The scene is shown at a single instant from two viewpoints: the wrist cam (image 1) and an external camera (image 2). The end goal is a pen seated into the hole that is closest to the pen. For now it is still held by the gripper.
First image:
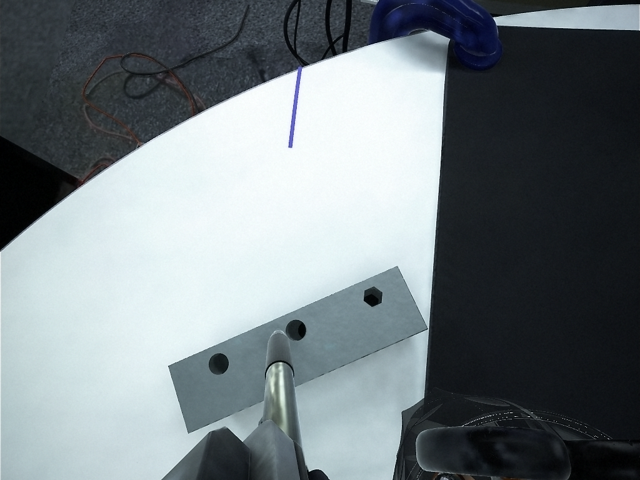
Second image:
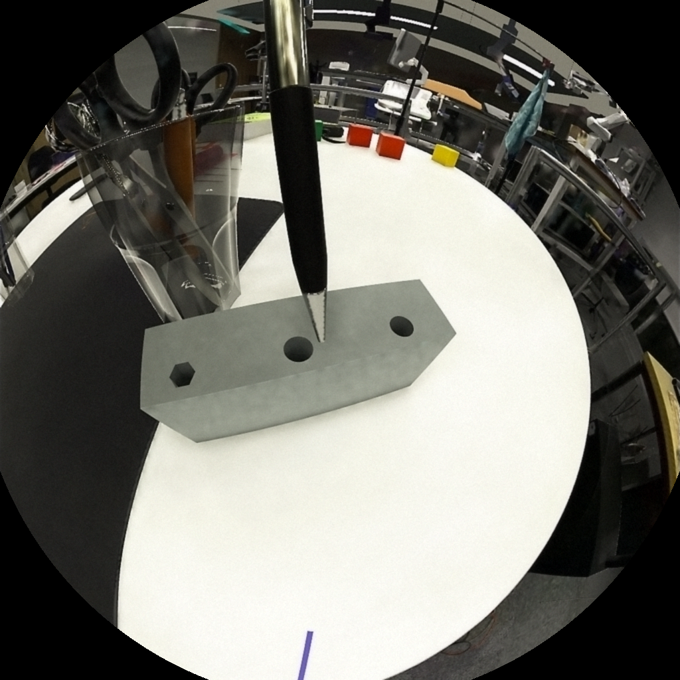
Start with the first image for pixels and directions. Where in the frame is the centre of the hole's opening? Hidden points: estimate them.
(295, 330)

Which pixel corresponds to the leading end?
(278, 330)

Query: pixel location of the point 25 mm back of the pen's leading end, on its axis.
(278, 342)

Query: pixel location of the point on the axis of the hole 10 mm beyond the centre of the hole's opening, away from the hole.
(292, 330)

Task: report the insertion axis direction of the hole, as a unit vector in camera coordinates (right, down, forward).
[0.10, 0.23, 0.97]

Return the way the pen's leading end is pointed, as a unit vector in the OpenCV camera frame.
[-0.11, 0.04, 0.99]

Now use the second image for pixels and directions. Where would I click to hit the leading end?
(321, 340)

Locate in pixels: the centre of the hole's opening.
(298, 348)

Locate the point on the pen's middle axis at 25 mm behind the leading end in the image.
(311, 269)

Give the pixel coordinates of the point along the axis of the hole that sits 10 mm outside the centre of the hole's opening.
(298, 331)

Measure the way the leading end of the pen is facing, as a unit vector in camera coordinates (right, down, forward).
[0.06, 0.71, 0.70]

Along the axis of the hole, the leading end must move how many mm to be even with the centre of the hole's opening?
7 mm

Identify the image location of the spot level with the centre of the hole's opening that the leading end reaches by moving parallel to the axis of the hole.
(319, 351)

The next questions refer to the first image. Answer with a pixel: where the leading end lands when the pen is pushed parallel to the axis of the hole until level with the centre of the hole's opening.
(281, 330)

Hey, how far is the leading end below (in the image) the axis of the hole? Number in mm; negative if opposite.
0

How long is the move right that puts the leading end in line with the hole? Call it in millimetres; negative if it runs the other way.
7

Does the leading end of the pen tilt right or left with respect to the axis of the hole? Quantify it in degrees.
12.2 degrees left

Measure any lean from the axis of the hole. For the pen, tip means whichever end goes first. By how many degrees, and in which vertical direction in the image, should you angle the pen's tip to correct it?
10.9° down

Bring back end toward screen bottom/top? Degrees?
Toward screen top, 10.9°
